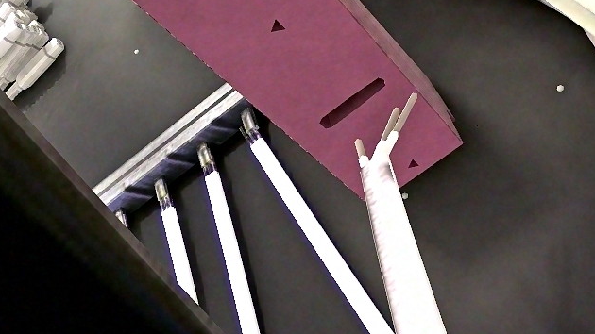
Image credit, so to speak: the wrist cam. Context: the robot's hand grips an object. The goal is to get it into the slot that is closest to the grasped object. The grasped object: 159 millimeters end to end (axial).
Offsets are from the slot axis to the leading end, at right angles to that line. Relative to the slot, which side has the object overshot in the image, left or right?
Right

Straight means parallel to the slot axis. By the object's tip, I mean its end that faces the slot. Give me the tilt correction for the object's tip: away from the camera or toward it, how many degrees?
Toward the camera, 14.2°

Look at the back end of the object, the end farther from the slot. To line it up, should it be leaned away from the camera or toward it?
Away

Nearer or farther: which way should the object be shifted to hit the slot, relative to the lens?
Farther

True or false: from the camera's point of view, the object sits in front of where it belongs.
True

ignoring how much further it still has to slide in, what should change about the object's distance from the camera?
make it farther
